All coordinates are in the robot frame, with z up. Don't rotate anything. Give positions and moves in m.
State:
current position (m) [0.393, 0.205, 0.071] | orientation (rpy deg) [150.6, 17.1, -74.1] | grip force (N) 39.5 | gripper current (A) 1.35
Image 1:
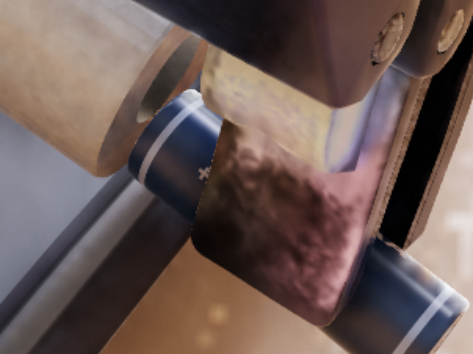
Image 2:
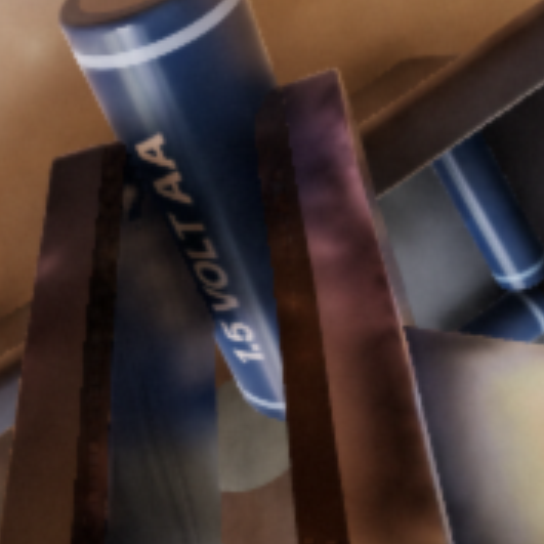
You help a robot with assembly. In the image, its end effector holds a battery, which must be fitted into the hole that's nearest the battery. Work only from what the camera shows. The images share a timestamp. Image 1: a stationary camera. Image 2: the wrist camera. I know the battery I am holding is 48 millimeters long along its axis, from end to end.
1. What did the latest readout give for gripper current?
1.35 A
